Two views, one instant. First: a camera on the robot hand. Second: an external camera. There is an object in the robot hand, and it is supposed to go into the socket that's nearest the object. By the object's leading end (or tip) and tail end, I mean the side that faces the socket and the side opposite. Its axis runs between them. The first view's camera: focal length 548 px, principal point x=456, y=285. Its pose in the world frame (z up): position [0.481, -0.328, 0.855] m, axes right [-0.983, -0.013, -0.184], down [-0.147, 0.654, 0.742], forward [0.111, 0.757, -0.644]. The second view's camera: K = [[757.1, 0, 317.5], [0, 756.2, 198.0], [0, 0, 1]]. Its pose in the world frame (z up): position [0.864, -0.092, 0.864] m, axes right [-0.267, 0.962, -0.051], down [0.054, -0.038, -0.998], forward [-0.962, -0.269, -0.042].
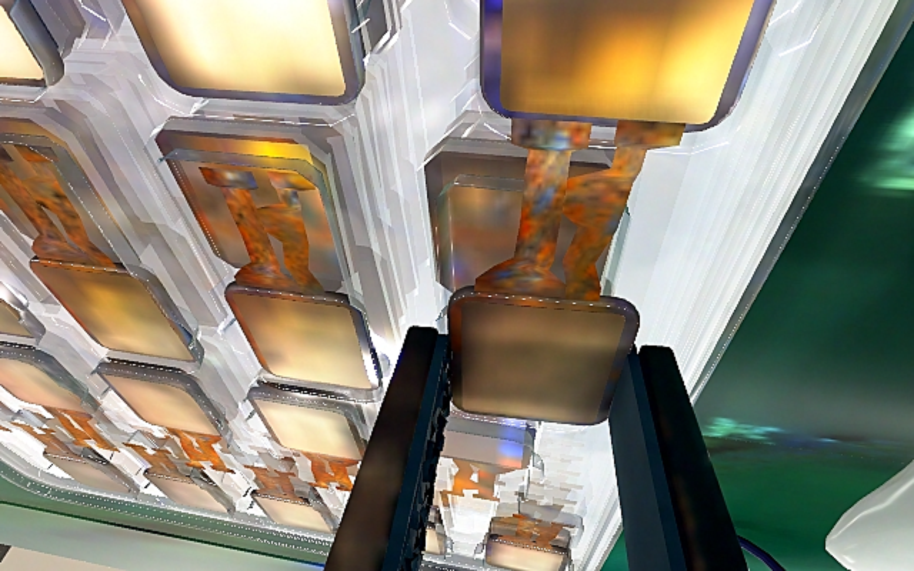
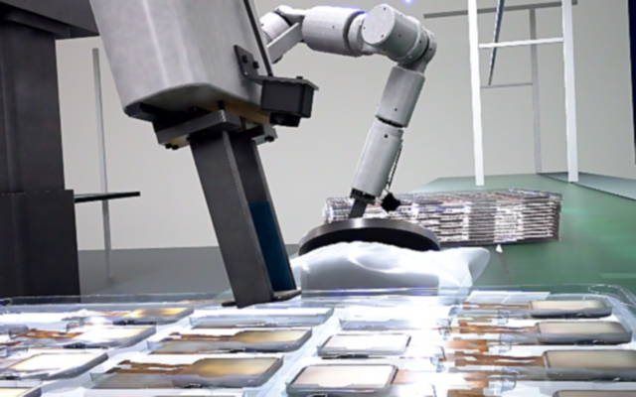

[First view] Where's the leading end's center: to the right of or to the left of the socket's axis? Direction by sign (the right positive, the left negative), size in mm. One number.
3.6
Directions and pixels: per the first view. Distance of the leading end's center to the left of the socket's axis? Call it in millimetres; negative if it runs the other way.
-3.6
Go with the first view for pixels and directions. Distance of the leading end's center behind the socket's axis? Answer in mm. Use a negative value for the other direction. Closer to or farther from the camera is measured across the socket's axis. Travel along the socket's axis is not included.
-0.4
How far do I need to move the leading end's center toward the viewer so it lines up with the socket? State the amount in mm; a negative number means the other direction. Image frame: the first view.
-0.4
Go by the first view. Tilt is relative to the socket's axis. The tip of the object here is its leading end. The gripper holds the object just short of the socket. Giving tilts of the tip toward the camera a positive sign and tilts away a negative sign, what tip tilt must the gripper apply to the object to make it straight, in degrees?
+5°
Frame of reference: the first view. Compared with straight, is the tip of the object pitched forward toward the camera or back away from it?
The tip is pitched back away from the camera.
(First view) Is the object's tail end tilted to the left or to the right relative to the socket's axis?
right
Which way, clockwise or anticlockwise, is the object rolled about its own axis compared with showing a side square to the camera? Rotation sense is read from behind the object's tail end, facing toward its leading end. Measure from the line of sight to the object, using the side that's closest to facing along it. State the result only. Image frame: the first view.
clockwise
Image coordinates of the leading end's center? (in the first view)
x=535, y=357
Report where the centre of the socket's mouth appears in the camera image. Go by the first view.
x=519, y=336
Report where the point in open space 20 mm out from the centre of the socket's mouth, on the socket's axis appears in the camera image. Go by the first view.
x=507, y=423
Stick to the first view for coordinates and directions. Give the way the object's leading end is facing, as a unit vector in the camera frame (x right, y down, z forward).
[0.13, -0.69, 0.71]
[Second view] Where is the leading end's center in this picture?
x=262, y=300
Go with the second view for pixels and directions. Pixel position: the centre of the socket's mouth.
x=261, y=310
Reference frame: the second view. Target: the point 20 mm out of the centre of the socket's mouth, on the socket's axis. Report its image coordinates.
x=259, y=274
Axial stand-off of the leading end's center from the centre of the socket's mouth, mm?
5.0 mm
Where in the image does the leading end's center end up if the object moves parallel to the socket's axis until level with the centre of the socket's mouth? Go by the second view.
x=263, y=309
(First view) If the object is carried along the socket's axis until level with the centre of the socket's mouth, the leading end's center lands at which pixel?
x=537, y=337
